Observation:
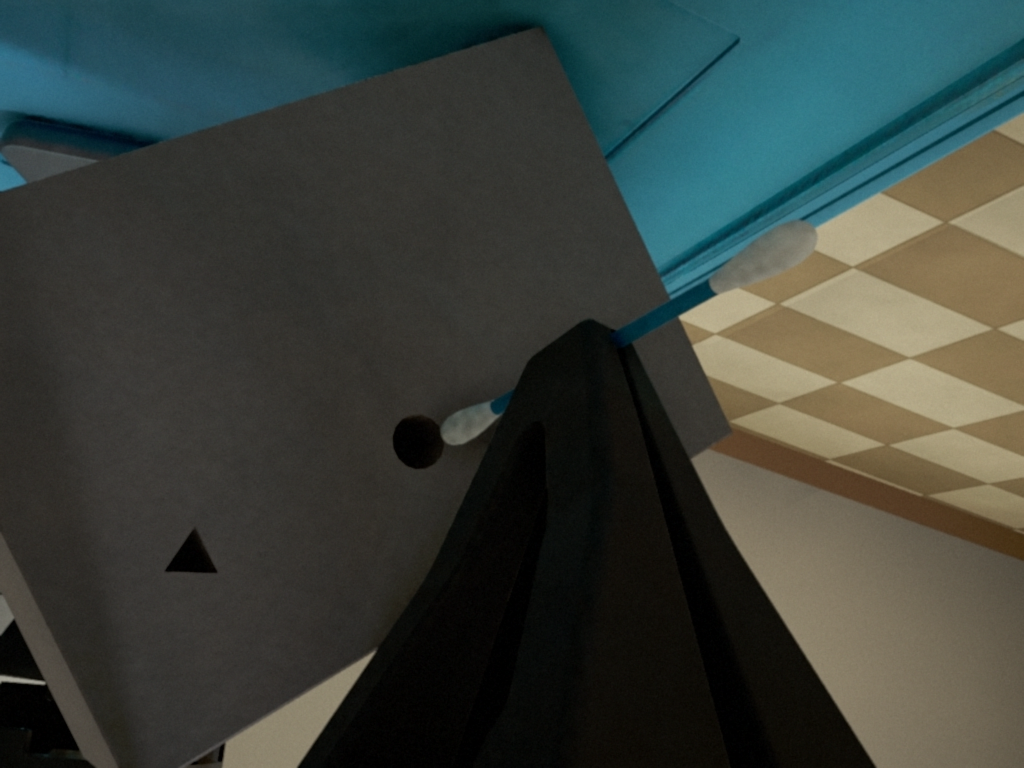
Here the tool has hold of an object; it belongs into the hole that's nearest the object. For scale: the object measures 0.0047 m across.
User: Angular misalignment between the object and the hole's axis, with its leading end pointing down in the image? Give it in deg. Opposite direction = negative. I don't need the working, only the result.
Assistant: 6
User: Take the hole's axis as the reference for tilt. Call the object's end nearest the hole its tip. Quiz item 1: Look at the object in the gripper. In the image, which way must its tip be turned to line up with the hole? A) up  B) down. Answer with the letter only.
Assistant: A
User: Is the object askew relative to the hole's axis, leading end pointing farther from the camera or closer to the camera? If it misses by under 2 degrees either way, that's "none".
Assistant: Closer
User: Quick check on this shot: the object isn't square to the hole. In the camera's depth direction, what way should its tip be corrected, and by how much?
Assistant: Away from the camera, 9°
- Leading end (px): (447, 435)
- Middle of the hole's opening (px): (418, 441)
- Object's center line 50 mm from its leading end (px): (652, 320)
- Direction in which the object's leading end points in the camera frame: [-0.55, 0.32, 0.77]
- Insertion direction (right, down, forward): [-0.46, 0.18, 0.87]
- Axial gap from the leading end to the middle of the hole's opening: 10 mm
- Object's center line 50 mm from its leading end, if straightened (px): (620, 376)
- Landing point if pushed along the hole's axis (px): (421, 444)
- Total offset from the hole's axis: 1 mm
